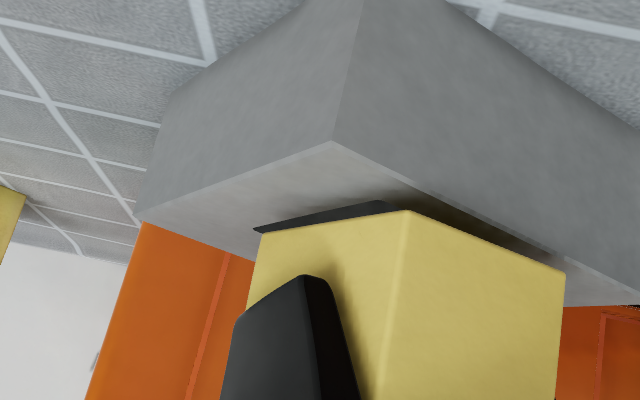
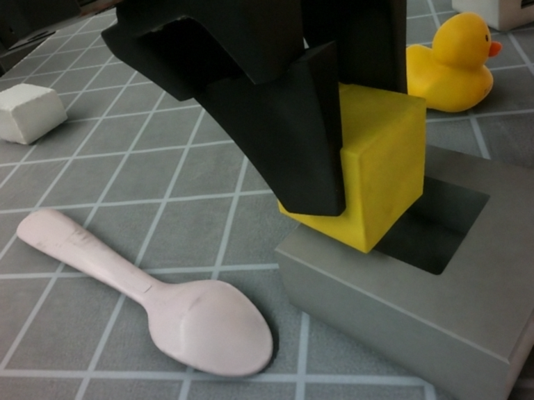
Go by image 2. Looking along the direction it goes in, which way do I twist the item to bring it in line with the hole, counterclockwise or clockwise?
Twist it 3° counterclockwise.

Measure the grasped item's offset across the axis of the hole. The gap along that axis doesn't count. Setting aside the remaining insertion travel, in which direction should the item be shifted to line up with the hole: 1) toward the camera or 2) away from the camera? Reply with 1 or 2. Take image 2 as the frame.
1

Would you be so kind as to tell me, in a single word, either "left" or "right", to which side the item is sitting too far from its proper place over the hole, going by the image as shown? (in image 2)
left

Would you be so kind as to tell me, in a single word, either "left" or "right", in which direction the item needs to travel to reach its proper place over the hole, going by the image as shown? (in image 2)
right

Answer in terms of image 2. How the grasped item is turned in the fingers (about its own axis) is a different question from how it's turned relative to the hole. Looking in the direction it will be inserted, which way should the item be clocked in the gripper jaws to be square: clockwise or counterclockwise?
Counterclockwise

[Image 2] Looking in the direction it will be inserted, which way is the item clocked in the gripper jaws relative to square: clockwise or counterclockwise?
Clockwise

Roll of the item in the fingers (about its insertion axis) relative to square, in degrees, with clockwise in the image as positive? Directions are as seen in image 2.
6°

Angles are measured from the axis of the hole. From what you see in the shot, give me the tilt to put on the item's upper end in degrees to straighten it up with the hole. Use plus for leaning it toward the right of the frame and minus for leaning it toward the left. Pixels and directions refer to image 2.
-2°

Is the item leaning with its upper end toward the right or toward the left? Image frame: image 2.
Its upper end is leaning toward the right.

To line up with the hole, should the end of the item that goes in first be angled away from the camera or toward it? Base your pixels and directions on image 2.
away

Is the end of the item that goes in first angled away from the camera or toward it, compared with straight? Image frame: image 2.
toward

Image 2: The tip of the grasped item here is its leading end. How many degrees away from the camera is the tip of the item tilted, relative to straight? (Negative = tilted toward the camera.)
-3°
